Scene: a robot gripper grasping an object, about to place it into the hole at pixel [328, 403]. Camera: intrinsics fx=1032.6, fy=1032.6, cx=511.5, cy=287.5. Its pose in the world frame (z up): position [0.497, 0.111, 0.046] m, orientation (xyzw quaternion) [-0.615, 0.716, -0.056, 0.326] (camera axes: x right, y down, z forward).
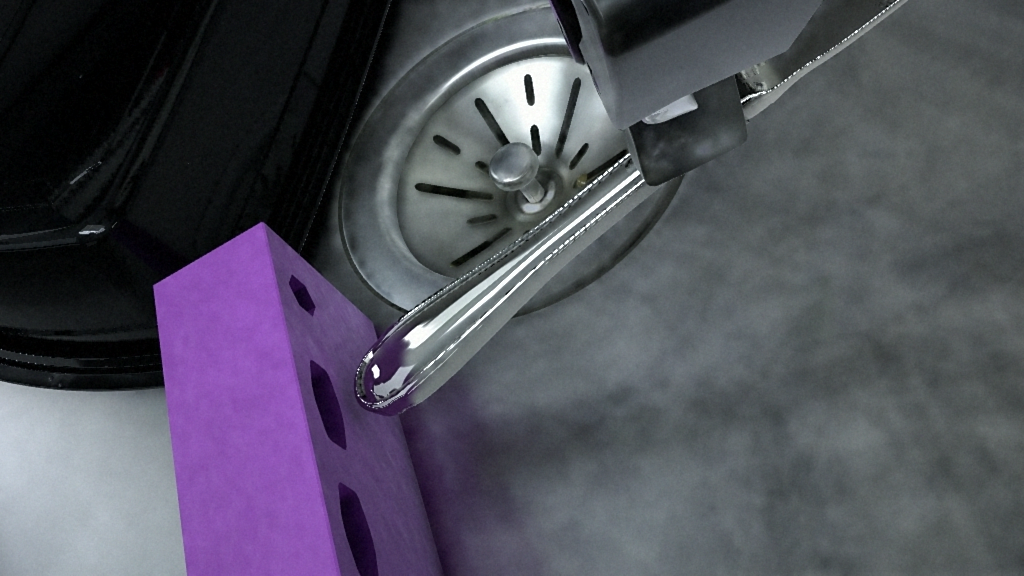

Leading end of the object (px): (363, 397)
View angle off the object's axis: 56°
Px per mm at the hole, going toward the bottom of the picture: 4.4
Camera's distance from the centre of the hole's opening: 23.8 cm
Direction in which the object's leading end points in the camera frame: [-0.71, 0.57, 0.41]
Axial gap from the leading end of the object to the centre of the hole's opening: 3 mm
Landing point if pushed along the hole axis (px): (352, 403)
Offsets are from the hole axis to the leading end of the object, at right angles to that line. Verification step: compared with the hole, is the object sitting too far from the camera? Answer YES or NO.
YES
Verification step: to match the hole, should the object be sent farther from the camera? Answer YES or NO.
NO
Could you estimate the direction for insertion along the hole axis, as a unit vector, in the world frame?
[-0.30, 0.95, 0.00]
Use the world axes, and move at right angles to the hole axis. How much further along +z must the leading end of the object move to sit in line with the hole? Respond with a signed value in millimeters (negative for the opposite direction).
13
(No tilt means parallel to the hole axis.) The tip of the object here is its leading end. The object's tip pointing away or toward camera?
away
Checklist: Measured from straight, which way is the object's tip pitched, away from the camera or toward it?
The tip is pitched 16° away from the camera.
